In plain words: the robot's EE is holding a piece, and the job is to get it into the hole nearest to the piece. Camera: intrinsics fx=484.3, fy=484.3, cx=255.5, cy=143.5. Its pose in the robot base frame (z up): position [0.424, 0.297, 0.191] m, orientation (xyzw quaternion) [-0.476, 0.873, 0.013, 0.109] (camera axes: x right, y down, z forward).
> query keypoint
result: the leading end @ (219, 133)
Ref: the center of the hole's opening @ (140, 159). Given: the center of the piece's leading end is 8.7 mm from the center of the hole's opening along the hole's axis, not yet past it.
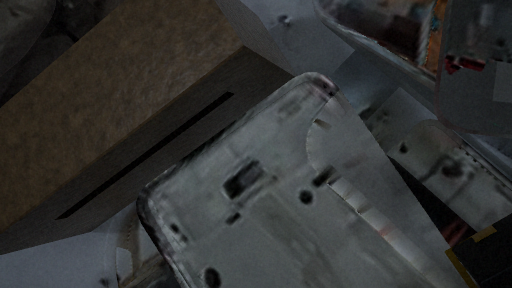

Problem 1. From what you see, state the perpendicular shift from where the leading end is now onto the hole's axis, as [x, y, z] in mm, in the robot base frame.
[0.0, 27.2, -6.3]

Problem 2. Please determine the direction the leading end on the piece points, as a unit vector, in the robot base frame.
[1.00, 0.02, 0.09]

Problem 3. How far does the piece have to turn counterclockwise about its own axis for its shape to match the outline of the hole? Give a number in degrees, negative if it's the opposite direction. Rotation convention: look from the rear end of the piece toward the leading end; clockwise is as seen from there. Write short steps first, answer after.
Across its leading end, its midline runs from (139, 191) to (308, 68)
Matched to the hole, that would run from (139, 191) to (308, 68)
So it's rolled about 0°
Answer: 0

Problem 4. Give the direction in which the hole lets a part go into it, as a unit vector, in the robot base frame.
[1.00, 0.00, 0.00]

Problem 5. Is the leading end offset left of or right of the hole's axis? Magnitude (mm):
right, 24.5 mm

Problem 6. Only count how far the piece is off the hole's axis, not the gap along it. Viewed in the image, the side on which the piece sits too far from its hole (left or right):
Right

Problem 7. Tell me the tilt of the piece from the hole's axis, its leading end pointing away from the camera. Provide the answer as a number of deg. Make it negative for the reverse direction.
-5

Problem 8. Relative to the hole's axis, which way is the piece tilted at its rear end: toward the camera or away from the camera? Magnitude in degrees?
away, 5°

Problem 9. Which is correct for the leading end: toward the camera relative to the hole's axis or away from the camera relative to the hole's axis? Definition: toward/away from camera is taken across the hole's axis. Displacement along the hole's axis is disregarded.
toward

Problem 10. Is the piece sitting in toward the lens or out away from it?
in

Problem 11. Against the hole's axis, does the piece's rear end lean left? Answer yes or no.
no

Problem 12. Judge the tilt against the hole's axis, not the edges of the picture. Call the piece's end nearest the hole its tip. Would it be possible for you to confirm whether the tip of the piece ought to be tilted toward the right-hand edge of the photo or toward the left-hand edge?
It ought to be tilted toward the right-hand edge.
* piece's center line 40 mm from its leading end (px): (295, 248)
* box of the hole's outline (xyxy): [53, 91, 235, 220]
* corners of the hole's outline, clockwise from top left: (53, 220), (227, 91), (235, 93), (67, 217)
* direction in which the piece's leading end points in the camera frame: [-0.55, -0.83, 0.09]
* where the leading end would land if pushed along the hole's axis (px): (204, 109)
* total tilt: 5°
